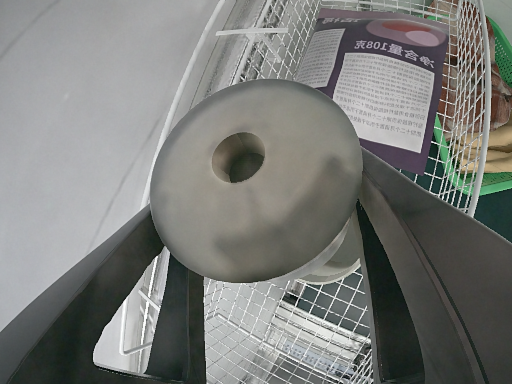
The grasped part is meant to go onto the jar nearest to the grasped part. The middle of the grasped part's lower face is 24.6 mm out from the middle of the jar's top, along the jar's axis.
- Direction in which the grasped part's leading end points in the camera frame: [0.30, 0.35, 0.89]

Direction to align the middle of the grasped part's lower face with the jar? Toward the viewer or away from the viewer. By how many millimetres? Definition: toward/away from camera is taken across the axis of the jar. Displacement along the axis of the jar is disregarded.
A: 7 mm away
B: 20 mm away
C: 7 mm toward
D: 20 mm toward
C

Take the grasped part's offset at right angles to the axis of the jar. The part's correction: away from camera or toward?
Toward the camera.
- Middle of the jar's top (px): (315, 231)

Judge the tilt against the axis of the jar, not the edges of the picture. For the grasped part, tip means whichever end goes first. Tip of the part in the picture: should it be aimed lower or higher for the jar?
higher

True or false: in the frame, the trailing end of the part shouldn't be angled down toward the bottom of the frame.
False
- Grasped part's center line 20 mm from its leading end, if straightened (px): (246, 204)
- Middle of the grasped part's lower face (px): (276, 207)
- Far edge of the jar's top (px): (266, 233)

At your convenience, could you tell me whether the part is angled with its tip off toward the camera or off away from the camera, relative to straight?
Away
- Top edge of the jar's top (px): (312, 177)
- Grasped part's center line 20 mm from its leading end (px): (259, 185)
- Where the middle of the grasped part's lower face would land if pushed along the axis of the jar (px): (298, 209)
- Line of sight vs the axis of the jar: 14.2°
